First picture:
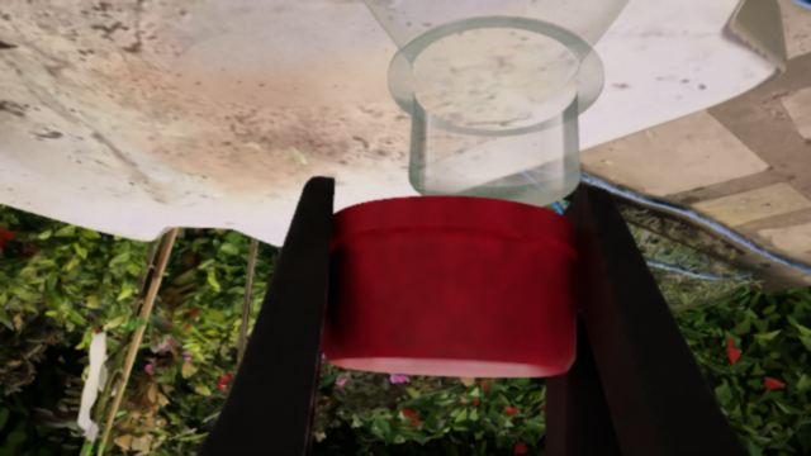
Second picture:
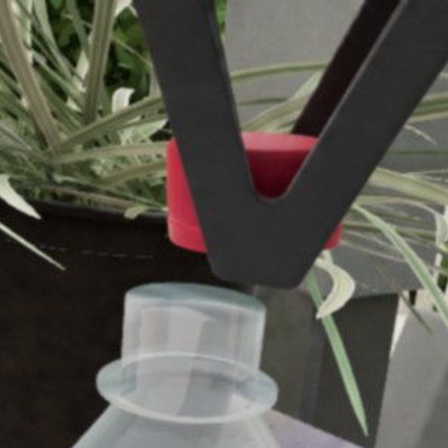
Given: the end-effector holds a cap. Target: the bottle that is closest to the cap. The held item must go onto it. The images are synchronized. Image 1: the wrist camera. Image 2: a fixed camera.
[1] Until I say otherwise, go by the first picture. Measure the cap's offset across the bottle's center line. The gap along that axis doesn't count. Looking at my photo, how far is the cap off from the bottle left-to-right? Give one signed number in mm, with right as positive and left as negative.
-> -5.7 mm

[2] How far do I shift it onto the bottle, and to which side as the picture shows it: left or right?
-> 5.7 mm to the right

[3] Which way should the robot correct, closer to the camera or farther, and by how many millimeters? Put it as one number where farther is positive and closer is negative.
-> +10.4 mm

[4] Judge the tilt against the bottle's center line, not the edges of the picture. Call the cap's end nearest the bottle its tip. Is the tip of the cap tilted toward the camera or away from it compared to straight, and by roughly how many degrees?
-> Toward the camera, 7°

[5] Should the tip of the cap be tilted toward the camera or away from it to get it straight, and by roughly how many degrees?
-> Away from the camera, 7°

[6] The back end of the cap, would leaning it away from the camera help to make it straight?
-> No
